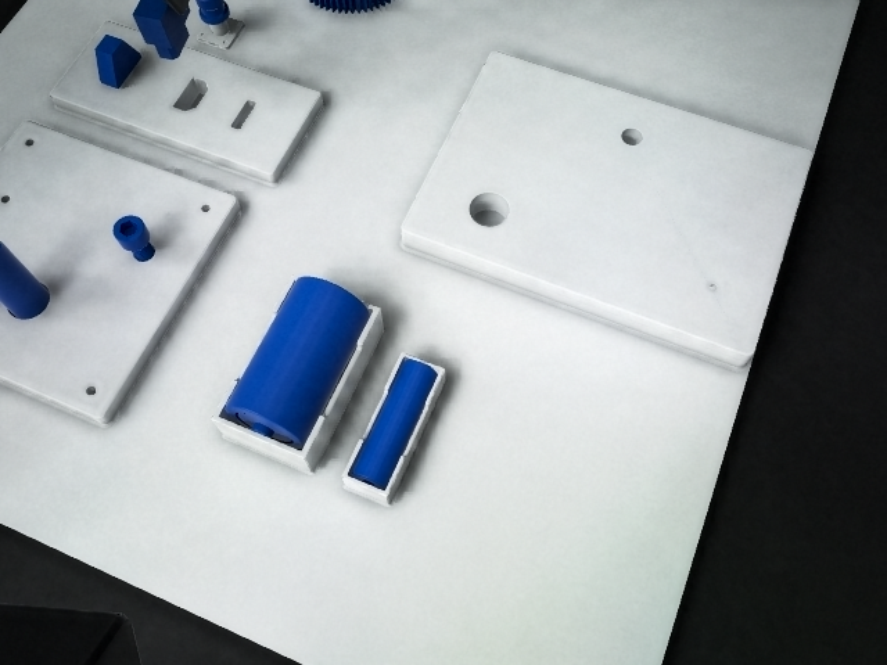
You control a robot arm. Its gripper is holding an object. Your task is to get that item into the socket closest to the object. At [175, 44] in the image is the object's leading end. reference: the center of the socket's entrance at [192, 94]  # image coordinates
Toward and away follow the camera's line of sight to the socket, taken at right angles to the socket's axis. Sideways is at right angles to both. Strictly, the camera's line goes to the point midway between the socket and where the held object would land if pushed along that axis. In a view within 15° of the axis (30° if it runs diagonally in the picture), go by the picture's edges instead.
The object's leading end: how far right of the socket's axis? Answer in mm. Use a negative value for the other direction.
1.6
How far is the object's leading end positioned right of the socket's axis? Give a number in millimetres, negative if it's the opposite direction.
1.6
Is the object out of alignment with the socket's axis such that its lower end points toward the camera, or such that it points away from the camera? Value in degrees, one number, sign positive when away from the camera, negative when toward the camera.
1
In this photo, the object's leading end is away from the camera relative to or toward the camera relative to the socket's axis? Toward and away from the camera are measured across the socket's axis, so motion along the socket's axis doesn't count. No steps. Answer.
away
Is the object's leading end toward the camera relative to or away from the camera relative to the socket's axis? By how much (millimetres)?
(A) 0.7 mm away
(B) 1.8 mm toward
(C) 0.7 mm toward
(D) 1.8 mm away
D
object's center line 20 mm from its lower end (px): [161, 9]
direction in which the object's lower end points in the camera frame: [0.01, 0.40, 0.91]
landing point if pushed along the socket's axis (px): [194, 90]
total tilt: 1 deg
